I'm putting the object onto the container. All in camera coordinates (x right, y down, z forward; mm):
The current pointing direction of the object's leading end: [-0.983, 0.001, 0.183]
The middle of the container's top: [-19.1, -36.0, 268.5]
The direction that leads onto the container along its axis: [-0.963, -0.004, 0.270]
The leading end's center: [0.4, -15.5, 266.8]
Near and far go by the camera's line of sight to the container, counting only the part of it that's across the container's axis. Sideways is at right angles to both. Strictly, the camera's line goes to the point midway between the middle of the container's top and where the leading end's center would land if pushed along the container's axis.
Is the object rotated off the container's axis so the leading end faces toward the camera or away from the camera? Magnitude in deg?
5° toward
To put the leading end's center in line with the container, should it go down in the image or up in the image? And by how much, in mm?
20.6 mm up
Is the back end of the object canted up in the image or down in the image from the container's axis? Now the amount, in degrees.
0°
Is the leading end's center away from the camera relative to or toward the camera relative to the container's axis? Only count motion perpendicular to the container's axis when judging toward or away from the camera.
away
